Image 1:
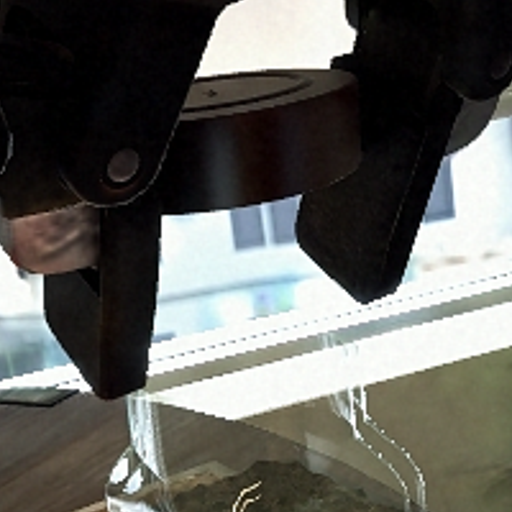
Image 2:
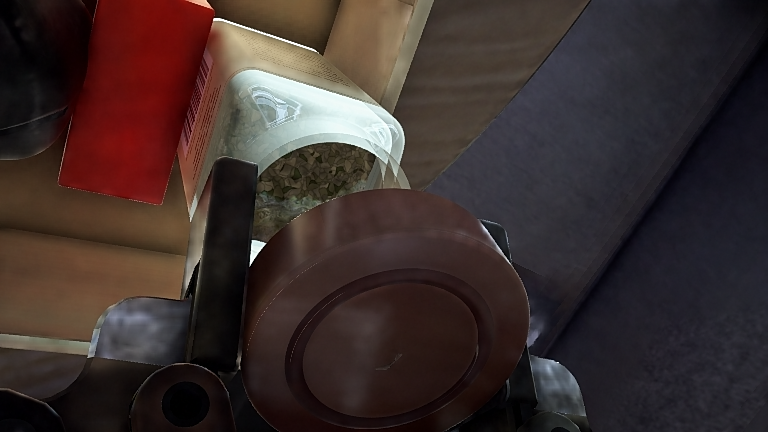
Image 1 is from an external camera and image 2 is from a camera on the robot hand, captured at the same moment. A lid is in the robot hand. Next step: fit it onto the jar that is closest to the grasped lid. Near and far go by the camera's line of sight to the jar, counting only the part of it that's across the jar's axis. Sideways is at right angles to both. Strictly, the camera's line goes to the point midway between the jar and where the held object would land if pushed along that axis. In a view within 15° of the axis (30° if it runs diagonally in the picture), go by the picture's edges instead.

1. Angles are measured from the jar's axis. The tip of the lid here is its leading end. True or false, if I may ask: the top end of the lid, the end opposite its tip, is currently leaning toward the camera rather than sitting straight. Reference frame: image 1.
True
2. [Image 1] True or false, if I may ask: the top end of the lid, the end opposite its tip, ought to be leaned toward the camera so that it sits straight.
False
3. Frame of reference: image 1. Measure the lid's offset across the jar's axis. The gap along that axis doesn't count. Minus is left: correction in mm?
-0.7 mm
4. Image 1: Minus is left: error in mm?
0.7 mm
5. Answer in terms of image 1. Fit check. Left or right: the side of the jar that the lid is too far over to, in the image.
Right
